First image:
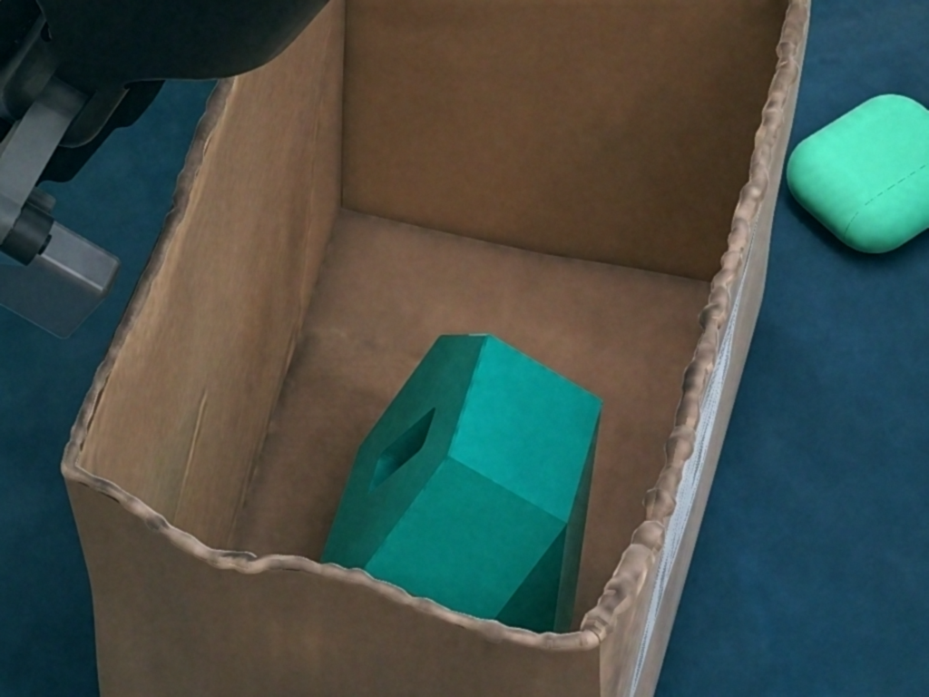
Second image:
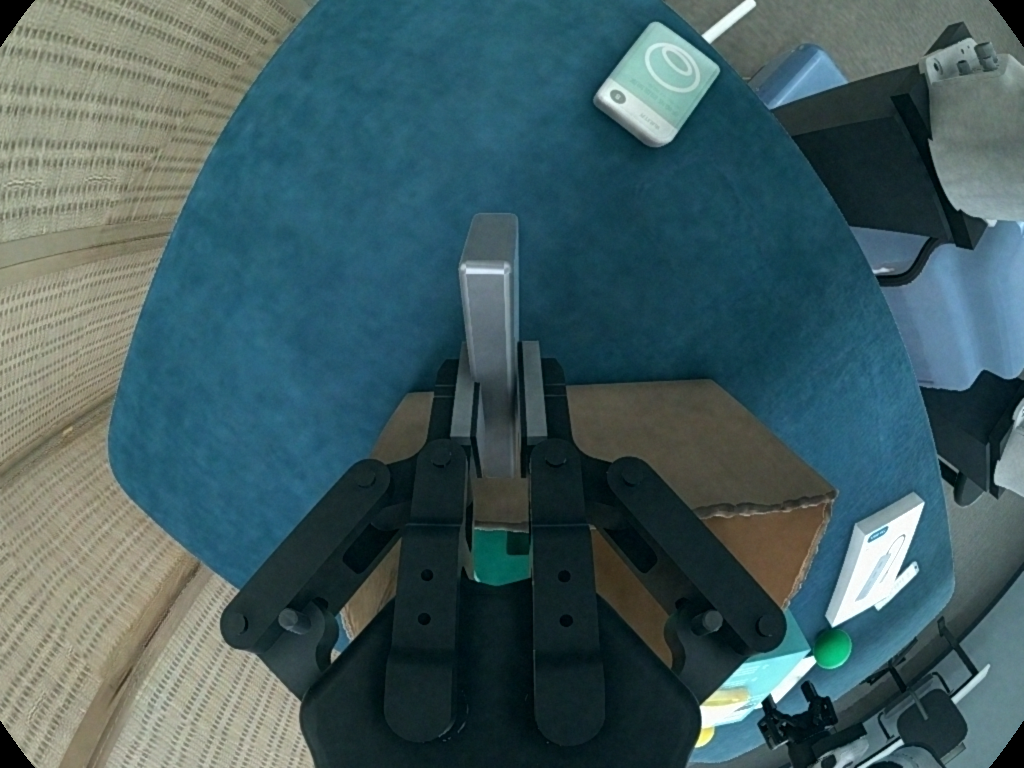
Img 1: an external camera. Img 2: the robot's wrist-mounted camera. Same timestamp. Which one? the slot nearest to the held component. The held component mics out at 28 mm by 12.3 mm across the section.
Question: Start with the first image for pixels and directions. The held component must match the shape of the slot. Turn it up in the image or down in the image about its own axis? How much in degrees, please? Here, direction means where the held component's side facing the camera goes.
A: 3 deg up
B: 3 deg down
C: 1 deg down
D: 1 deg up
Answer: A
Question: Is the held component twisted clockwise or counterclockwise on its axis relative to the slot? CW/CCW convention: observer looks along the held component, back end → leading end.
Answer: Clockwise
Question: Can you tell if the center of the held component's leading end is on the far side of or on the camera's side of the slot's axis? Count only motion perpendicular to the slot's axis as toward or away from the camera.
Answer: Camera's side
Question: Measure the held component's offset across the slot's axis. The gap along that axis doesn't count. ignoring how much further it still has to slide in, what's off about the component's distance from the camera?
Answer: it's too close
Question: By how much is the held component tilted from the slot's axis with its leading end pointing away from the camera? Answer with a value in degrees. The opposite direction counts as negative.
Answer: -1
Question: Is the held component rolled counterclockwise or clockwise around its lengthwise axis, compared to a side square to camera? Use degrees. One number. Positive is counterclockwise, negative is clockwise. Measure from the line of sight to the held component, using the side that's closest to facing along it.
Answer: 33
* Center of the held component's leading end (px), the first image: (95, 302)
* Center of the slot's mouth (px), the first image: (401, 450)
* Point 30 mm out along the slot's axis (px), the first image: (300, 393)
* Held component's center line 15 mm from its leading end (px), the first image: (41, 271)
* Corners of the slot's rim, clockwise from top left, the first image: (380, 453), (436, 404), (422, 447), (366, 496)
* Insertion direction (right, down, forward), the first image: [0.83, 0.48, 0.27]
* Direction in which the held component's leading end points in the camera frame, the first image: [0.83, 0.49, 0.26]
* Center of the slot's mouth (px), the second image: (518, 530)
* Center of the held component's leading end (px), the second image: (502, 449)
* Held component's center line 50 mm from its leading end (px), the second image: (497, 362)
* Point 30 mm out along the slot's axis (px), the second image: (517, 510)
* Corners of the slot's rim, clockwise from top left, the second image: (506, 508), (529, 507), (530, 554), (506, 555)
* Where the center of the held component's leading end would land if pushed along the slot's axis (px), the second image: (508, 528)
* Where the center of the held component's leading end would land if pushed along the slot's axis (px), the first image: (392, 470)
